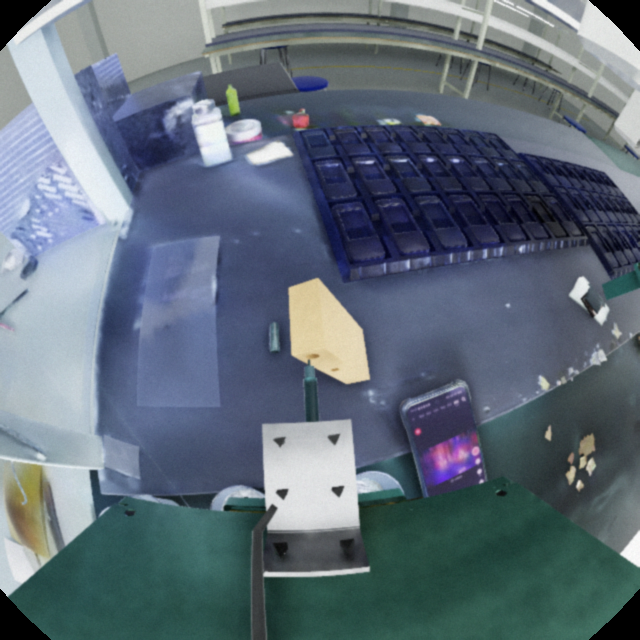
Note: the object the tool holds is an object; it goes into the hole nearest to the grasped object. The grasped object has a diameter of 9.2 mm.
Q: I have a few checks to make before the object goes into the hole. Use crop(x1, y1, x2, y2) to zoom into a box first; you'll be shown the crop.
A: crop(250, 310, 350, 410)
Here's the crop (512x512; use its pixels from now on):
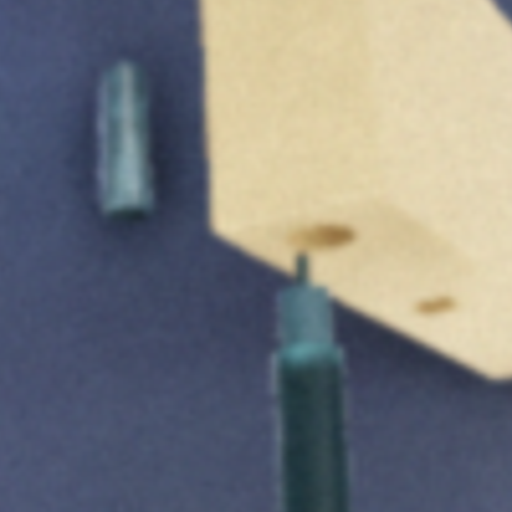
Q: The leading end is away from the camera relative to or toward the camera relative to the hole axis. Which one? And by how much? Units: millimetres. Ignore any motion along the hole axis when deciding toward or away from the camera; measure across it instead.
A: 3.0 mm toward
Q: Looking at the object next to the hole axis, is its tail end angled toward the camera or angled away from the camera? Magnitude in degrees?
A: 1° away
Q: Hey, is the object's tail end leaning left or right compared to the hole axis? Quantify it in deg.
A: 1° left
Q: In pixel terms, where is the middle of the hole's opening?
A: [319, 238]
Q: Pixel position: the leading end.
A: [301, 252]
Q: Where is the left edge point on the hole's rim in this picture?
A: [282, 240]
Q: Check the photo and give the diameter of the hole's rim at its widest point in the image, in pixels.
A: 73
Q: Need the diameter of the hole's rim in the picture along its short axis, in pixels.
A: 24
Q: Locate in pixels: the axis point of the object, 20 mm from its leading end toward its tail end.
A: [309, 396]
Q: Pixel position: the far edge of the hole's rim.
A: [320, 249]
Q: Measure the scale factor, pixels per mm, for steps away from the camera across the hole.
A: 2.3
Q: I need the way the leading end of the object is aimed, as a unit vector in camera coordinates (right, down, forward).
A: [-0.07, -0.90, 0.42]
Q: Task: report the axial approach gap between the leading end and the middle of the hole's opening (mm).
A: 2.8
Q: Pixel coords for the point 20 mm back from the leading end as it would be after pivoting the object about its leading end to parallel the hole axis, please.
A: [313, 396]
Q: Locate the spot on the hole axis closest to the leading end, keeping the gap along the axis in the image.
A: [321, 257]
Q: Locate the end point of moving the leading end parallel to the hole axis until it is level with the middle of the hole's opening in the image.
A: [300, 232]
